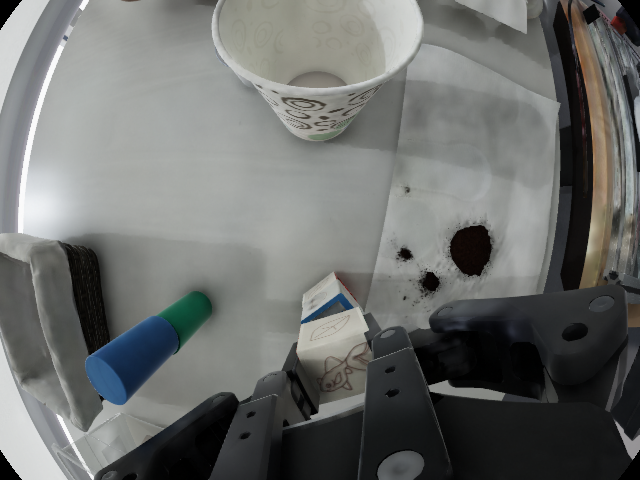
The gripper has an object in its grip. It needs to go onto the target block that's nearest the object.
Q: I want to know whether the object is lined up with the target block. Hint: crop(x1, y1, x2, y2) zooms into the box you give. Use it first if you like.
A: crop(260, 250, 410, 400)
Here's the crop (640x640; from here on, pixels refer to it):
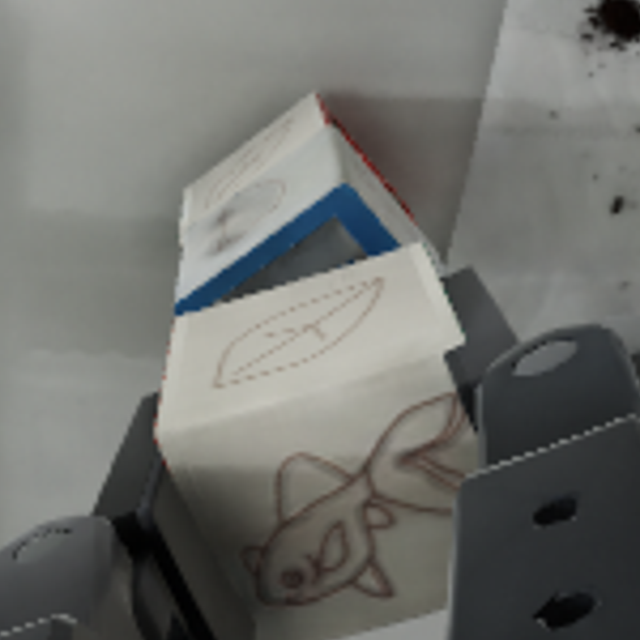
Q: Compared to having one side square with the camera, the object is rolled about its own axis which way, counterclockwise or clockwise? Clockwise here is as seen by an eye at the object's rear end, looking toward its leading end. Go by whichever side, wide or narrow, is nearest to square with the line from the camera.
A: counterclockwise
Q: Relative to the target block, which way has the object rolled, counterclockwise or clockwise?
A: clockwise
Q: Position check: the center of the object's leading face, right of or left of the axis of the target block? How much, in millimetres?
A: 0.1 mm right
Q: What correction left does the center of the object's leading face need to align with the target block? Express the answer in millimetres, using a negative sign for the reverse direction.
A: 0.1
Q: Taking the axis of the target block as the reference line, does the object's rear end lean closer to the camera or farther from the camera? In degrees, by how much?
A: 1 degree closer
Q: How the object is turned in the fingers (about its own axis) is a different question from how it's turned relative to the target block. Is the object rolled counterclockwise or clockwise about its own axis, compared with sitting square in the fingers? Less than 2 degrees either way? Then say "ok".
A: clockwise
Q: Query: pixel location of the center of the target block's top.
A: [323, 324]
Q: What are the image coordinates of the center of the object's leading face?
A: [334, 386]
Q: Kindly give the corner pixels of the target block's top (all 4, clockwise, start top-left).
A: [167, 309], [348, 178], [475, 335], [300, 456]
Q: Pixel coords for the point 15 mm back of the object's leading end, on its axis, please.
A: [343, 447]
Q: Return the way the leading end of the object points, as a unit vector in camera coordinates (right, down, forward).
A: [0.00, -0.08, 1.00]
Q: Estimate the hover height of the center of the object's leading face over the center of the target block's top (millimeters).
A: 17.9
